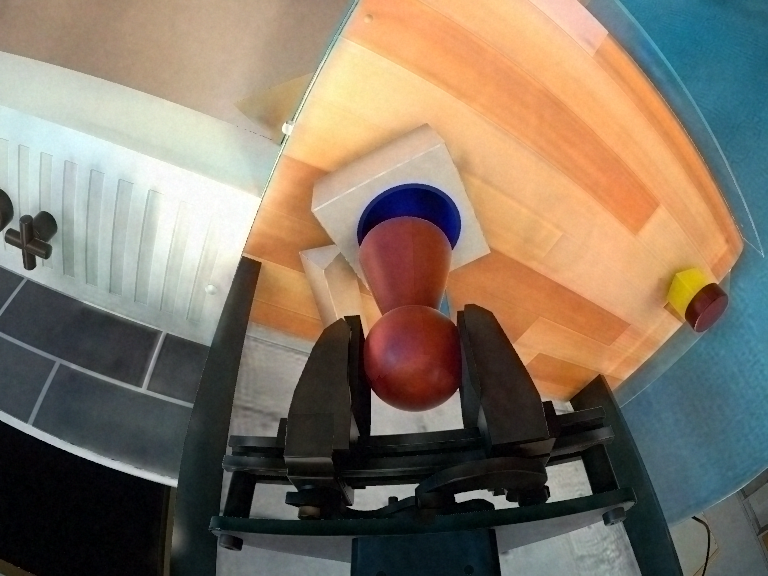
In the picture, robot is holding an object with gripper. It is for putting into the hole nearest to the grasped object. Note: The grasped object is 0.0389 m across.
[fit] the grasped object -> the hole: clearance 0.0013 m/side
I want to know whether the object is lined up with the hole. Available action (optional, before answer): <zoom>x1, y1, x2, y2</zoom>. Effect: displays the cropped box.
<zoom>200, 150, 530, 480</zoom>
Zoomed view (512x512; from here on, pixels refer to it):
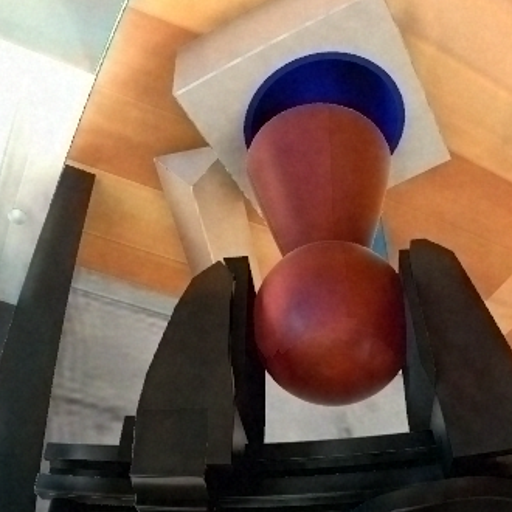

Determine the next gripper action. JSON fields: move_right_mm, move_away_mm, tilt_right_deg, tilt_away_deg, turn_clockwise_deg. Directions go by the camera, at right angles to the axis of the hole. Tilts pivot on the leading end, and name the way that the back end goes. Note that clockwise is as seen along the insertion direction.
{"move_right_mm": 5.2, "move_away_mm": -4.8, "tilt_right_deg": 6, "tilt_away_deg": 4, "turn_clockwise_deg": 0}
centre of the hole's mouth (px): x=326, y=127
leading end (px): x=318, y=166
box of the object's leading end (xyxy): [246, 101, 390, 222]
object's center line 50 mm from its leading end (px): x=329, y=301
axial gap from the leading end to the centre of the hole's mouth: 0.97 cm
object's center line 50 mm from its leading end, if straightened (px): x=359, y=304
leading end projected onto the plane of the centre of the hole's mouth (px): x=312, y=146
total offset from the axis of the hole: 0.71 cm
